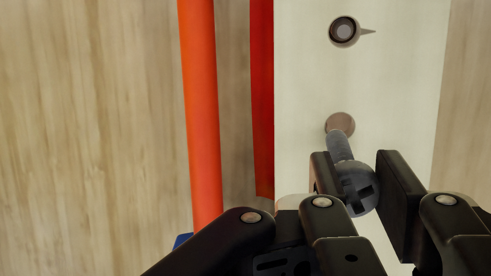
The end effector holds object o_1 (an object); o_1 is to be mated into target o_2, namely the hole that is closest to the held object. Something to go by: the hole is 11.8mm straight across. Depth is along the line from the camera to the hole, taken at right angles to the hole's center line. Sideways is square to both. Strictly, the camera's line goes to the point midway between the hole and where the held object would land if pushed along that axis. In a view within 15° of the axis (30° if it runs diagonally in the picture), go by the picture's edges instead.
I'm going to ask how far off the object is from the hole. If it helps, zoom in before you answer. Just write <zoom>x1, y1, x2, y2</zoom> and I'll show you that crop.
<zoom>290, 80, 390, 180</zoom>
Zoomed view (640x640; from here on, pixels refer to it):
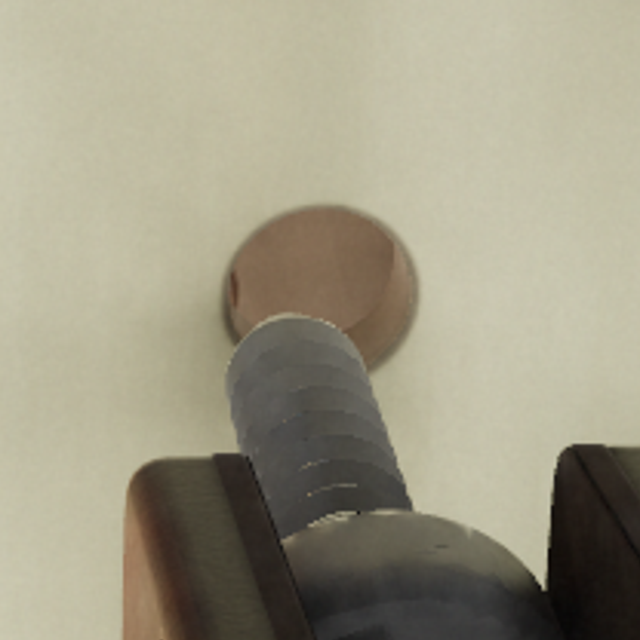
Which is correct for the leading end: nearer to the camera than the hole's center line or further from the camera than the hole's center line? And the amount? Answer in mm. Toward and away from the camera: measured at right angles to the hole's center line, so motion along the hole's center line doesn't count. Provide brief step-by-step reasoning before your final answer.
Leading end at (286, 351), hole at (320, 297)
Gap along the axis ≈ 2.1 mm
Pushed straight in, it lands at (282, 340)
Its miss has a component of 29.2 px further from the camera
Scale that way ≈ 13.84 px/mm
Offset = 29.2 / 13.84 = 2.1 mm
=> 2.1 mm further
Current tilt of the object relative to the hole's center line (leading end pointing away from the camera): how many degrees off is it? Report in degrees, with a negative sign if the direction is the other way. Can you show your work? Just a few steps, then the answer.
Leading end at (286, 351)
30 mm back along its center line: (349, 564)
If it were straight, that would be at (342, 533)
The difference has a component of 32.5 px further from the camera
At about 15.63 px/mm, that's 32.5 / 15.63 = 2.1 mm
Its tail end leans asin(2.1 / 30) = 4° that way, so its leading end points nearer to the camera
=> -4
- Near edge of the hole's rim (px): (293, 216)
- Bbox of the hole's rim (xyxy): [228, 211, 412, 382]
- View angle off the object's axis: 26 deg
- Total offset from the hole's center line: 3.9 mm
